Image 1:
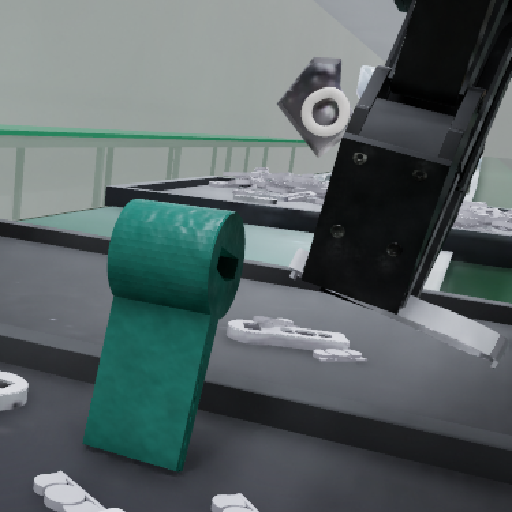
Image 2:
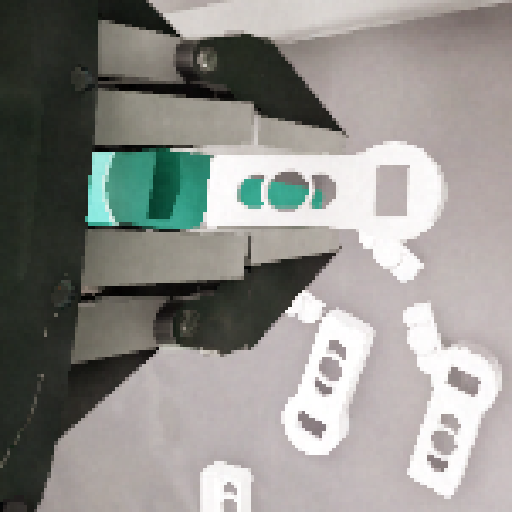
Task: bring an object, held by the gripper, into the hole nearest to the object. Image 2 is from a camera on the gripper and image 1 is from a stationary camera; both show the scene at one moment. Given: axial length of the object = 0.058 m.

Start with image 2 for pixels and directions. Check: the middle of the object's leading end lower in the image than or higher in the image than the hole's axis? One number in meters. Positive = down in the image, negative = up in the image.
0.002

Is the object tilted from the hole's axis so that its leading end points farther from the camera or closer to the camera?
Closer

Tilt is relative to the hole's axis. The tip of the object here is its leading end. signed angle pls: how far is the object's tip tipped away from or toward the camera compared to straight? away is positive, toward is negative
-15°

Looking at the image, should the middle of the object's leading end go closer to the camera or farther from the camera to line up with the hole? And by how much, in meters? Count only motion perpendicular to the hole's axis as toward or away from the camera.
Farther, 0.004 m

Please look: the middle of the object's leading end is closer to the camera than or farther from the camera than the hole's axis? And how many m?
Closer, 0.004 m

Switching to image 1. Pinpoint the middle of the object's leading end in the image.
(296, 265)

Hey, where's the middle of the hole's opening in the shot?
(227, 266)

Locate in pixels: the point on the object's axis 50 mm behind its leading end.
(471, 341)

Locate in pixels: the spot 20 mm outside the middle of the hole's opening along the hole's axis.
(293, 277)

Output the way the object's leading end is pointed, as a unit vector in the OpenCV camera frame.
[-0.80, -0.42, 0.43]

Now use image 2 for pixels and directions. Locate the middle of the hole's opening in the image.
(166, 184)

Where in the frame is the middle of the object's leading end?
(216, 192)

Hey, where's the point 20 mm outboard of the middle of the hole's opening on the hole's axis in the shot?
(226, 183)

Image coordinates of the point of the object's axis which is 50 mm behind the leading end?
(412, 192)

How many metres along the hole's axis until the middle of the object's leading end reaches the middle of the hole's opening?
0.021 m

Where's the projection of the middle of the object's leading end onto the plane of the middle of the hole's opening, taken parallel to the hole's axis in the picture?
(153, 192)

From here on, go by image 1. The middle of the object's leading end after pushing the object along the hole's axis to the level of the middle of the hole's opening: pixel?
(227, 254)
